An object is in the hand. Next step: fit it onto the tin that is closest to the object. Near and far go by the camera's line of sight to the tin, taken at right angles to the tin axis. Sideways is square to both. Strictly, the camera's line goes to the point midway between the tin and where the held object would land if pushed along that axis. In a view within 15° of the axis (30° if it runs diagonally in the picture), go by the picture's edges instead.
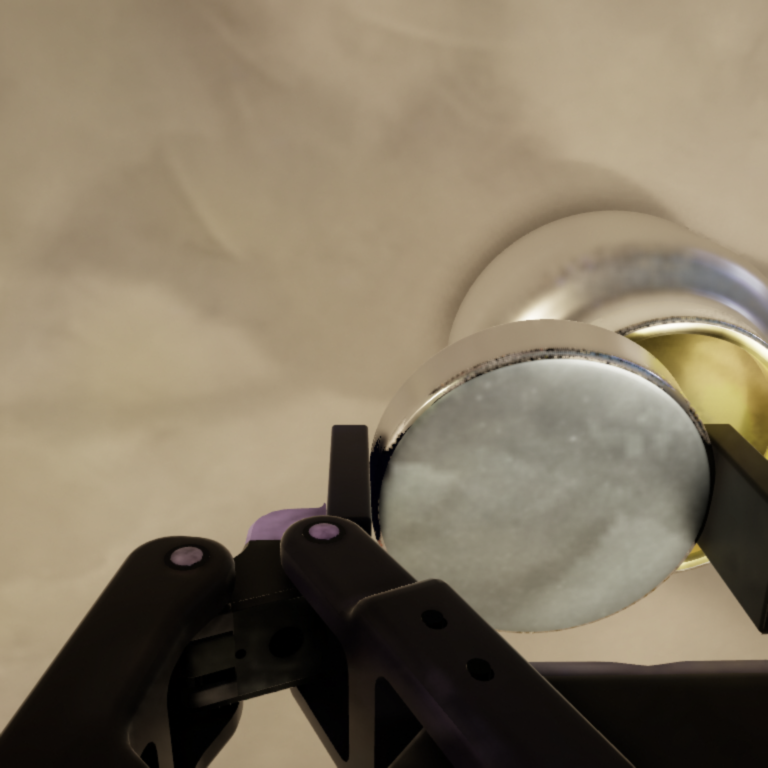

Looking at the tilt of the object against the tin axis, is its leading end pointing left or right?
right
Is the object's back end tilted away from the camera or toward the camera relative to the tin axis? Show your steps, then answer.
If it were straight, the object would be seen about 29° from end-on
It's seen about 35° from end-on
Its back end leans 35 - 29 = 6° away from the camera, so its leading end points toward the camera
Final answer: away
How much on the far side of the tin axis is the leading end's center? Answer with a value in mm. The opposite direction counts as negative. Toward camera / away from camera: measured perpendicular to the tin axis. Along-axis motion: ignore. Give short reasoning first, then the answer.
Leading end at (530, 466), tin at (667, 455)
Gap along the axis ≈ 6.2 mm
Pushed straight on, it lands at (525, 453)
Its miss has a component of 69.9 px toward the camera
Scale that way ≈ 4.34 px/mm
Offset = 69.9 / 4.34 = 16.1 mm
Final answer: -16.1
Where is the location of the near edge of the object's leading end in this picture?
(450, 342)
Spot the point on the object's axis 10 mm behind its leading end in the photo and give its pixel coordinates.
(540, 496)
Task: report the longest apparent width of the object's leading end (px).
327 px
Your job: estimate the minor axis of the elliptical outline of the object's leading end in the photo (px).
269 px
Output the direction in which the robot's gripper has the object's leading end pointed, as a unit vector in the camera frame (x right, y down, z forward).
[-0.02, -0.46, 0.89]
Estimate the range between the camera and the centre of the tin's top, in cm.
18.3 cm
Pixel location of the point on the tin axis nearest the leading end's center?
(678, 468)
